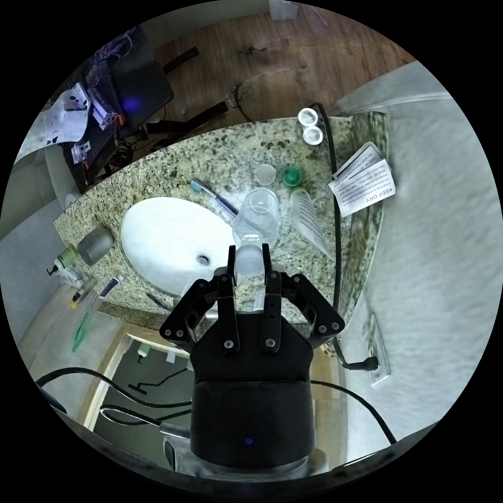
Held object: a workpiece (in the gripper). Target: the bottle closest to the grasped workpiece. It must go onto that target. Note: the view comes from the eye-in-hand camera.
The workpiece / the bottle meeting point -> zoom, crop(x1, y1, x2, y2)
crop(200, 180, 300, 280)
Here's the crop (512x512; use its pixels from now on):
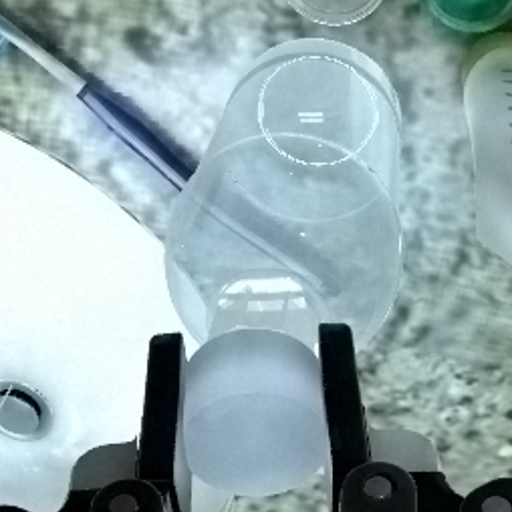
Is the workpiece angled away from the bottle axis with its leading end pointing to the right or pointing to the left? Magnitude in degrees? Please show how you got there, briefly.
Leading end at (253, 384)
10 mm back along its center line: (254, 418)
If it were straight, that would be at (245, 415)
The difference has a component of 9.1 px to the right
At about 5.18 px/mm, that's 9.1 / 5.18 = 1.8 mm
Its tail end leans asin(1.8 / 10) = 10° that way, so its leading end points to the left
=> Left, 10°
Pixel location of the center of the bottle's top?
(256, 372)
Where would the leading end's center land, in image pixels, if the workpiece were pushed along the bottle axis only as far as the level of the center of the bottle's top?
(256, 372)
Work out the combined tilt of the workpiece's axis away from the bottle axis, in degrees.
10°
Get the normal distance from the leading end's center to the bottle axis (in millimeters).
0.1 mm
